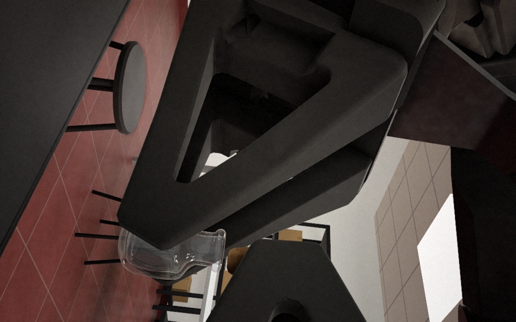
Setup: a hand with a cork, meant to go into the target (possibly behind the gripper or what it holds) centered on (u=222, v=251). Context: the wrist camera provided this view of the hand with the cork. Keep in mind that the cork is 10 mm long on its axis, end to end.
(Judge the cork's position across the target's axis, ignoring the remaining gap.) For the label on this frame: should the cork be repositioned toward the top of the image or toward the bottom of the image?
Top
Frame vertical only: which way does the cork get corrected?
Toward the top
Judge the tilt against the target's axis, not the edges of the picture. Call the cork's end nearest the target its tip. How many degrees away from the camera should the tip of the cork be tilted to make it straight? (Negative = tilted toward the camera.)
-14°
